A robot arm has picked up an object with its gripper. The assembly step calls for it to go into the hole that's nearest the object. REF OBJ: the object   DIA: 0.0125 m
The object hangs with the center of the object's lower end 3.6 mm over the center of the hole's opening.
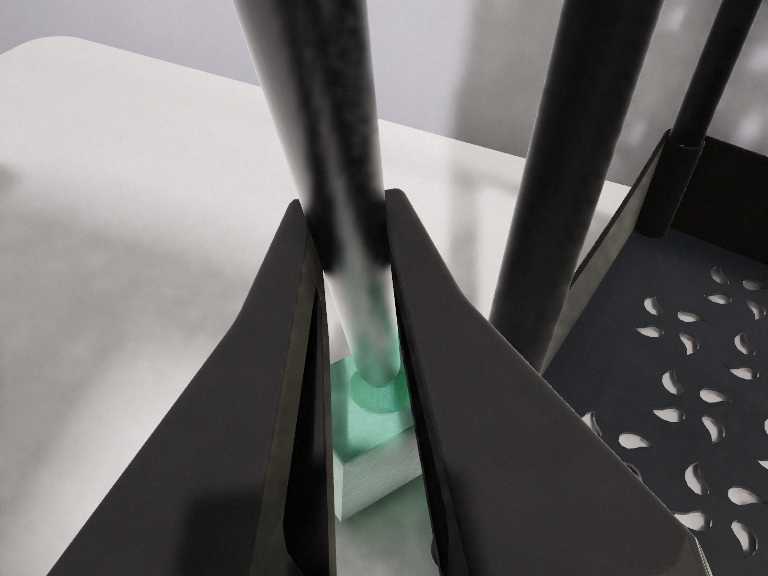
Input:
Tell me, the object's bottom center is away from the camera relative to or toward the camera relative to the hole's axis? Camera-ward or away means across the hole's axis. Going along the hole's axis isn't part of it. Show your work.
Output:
Bottom at (378, 364), hole at (381, 387)
Gap along the axis ≈ 3.6 mm
Pushed straight in, it lands at (377, 372)
Its miss has a component of 15.1 px away from the camera
Scale that way ≈ 2.71 px/mm
Offset = 15.1 / 2.71 = 5.6 mm
Answer: Away
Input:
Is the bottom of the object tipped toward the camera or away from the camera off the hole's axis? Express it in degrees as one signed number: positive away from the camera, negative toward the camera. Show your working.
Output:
If it were straight, the object would be seen about 41° from end-on
It's seen about 14° from end-on
Its back end leans 41 - 14 = 27° toward the camera, so its bottom points away from the camera
Answer: 27
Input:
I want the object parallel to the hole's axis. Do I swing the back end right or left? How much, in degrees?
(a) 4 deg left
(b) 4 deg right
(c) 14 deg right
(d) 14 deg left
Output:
b
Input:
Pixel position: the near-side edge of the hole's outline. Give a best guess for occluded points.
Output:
(378, 414)
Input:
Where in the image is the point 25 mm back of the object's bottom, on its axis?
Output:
(373, 339)
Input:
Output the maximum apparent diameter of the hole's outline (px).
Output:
65
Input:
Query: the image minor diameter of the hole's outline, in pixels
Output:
50
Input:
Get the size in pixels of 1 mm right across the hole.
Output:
3.5
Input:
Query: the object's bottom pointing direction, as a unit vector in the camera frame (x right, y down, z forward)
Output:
[0.04, 0.35, 0.94]
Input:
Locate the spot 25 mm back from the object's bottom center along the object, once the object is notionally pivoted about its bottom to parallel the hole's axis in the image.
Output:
(383, 301)
